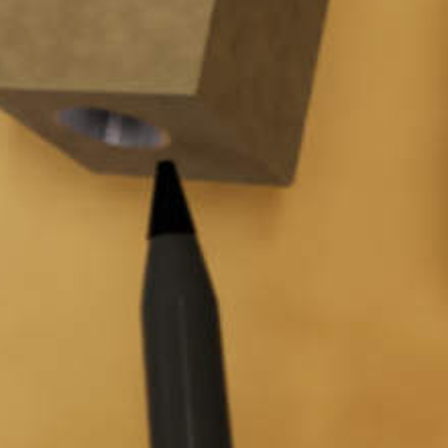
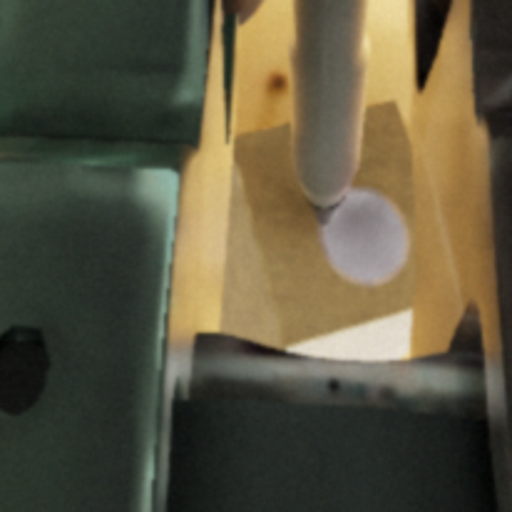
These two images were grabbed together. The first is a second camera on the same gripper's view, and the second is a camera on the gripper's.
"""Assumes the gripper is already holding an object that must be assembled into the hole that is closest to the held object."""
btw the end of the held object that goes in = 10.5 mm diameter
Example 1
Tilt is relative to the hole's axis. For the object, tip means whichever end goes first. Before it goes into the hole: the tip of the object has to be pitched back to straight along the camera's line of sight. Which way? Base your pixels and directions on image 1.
Away from the lens

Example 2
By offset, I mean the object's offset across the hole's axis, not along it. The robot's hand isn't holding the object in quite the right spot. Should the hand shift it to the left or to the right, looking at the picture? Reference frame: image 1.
It should shift it to the left.

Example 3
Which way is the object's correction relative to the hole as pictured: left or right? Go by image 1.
Left

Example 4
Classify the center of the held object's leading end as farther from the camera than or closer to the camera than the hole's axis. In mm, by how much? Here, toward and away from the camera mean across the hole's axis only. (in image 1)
closer, 1.0 mm

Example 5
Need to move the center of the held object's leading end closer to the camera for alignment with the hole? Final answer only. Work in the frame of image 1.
no
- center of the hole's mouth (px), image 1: (110, 128)
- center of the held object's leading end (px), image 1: (165, 162)
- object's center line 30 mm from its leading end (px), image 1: (186, 397)
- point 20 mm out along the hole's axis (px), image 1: (79, 279)
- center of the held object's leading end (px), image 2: (324, 219)
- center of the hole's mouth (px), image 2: (364, 234)
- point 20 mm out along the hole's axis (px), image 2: (404, 184)
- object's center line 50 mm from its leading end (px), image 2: (330, 37)
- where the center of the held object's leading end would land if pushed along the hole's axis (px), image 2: (318, 226)
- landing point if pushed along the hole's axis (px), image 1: (169, 139)

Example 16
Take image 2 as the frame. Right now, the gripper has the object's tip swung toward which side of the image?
Right
